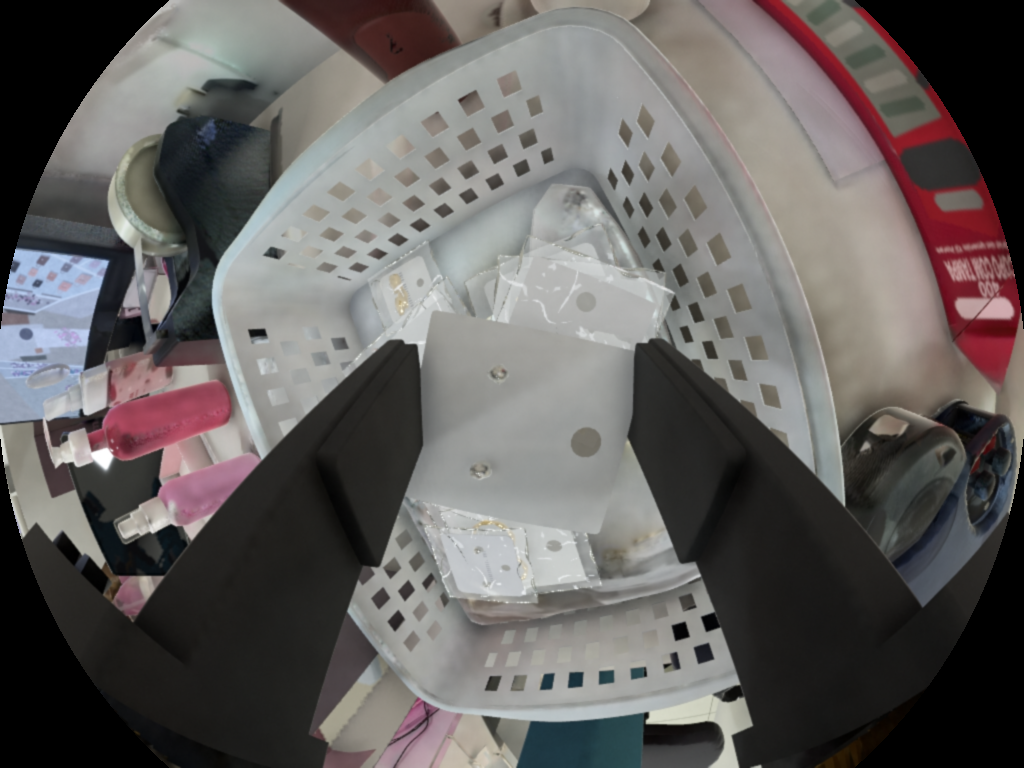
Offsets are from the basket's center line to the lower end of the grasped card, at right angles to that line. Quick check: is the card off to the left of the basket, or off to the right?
It's off to the right.

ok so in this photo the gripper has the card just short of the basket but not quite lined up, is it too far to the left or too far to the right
too far to the right

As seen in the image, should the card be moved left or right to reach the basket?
Left

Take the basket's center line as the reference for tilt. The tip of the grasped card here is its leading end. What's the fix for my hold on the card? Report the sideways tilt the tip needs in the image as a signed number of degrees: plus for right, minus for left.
13°

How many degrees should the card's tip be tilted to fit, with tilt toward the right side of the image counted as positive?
13°

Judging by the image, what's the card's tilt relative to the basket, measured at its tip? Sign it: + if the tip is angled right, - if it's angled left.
-13°

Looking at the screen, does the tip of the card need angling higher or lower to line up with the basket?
Higher

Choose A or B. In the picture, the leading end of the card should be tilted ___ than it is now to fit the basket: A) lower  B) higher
B

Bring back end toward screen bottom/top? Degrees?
Toward screen bottom, 5°

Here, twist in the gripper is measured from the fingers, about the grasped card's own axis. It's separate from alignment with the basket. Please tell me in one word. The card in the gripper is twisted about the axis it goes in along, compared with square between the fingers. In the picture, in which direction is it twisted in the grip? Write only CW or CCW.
CW

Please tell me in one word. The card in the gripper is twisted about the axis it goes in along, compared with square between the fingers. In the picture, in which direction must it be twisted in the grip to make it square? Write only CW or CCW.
CCW

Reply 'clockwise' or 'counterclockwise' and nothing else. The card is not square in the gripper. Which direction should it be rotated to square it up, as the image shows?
counterclockwise

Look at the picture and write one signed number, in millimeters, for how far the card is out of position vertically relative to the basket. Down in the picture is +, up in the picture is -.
-19.2 mm

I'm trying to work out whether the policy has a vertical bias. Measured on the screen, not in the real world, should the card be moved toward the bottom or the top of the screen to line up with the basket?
Bottom

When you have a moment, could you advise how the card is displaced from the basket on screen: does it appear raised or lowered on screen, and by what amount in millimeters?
Raised, 19.2 mm
